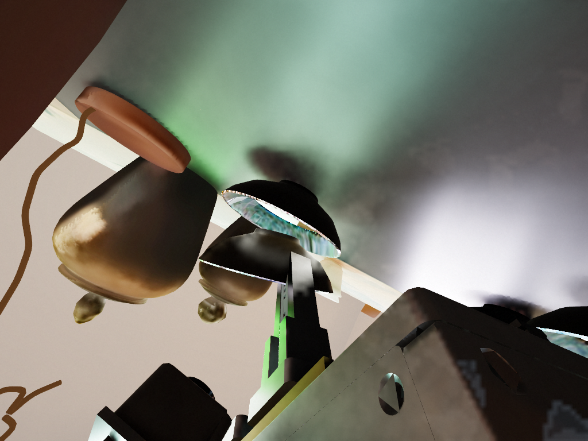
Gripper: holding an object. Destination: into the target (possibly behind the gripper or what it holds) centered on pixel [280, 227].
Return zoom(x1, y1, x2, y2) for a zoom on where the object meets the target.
zoom(180, 110, 400, 330)
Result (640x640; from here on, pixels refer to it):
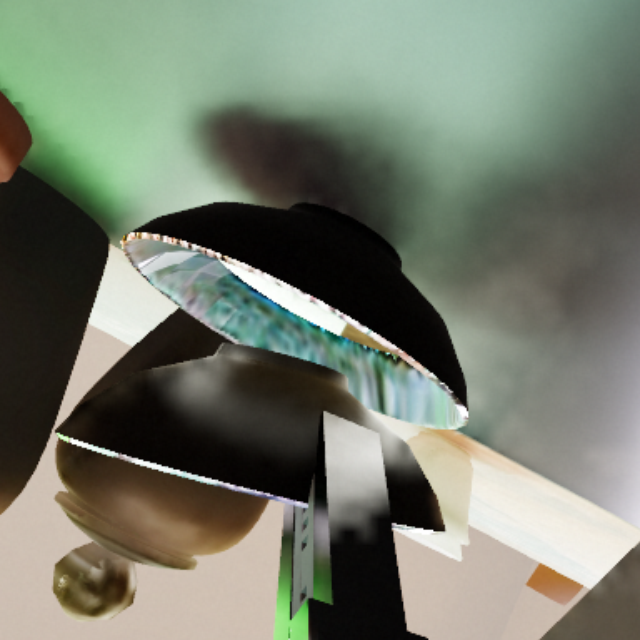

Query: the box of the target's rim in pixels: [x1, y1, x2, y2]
[129, 240, 458, 426]

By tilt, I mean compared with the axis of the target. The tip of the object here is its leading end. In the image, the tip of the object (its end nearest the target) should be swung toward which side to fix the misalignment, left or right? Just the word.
right

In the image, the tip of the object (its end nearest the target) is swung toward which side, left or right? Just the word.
left

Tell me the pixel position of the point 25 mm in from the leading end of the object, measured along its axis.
(254, 473)

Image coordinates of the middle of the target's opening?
(291, 340)

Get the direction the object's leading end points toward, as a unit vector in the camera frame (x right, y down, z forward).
[0.25, -0.95, 0.17]

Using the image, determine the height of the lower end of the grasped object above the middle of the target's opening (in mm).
4.8 mm

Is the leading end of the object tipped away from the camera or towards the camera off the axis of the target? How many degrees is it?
Towards, 2.7°

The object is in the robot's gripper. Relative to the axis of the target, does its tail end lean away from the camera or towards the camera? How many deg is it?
Away, 2.7°

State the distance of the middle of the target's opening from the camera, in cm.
18.2 cm

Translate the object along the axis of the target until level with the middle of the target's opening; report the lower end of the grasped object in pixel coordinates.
(294, 342)

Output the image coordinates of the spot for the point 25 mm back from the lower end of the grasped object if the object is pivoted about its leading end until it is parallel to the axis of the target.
(230, 463)

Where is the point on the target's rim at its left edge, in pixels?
(129, 254)

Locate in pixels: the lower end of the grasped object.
(284, 361)
